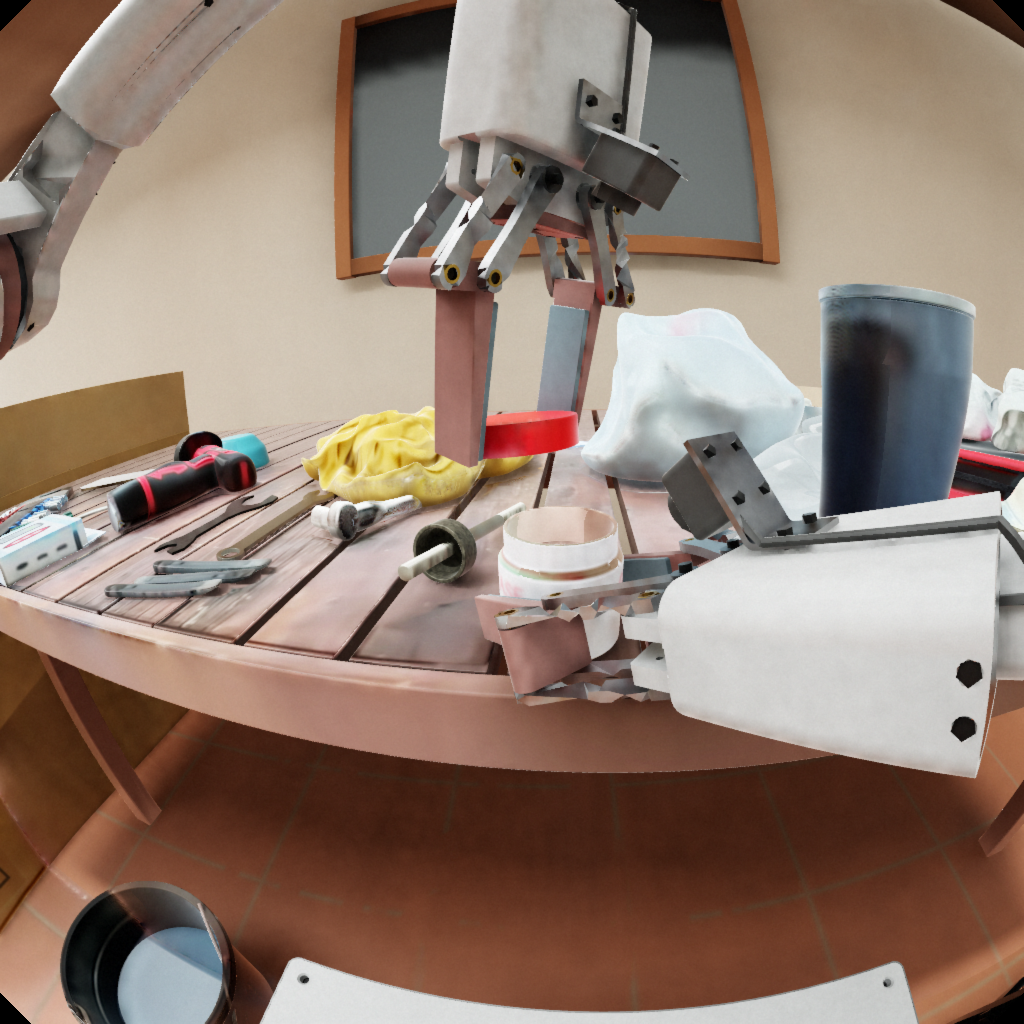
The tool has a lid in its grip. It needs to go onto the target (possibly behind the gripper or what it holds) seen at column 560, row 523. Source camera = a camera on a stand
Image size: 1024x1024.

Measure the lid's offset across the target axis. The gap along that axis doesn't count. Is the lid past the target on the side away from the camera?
Yes
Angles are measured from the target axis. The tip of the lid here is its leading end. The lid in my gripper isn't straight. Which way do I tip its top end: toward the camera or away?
Toward the camera.
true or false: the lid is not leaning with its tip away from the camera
true
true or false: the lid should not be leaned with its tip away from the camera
false
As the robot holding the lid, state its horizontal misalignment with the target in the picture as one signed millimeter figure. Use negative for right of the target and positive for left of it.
+19.1 mm
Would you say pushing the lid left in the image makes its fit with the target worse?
Yes
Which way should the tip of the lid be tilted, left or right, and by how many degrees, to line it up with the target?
Left, 3 degrees
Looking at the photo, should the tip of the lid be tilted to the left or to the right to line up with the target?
To the left.
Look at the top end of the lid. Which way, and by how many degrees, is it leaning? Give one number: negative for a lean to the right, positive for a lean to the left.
+3°
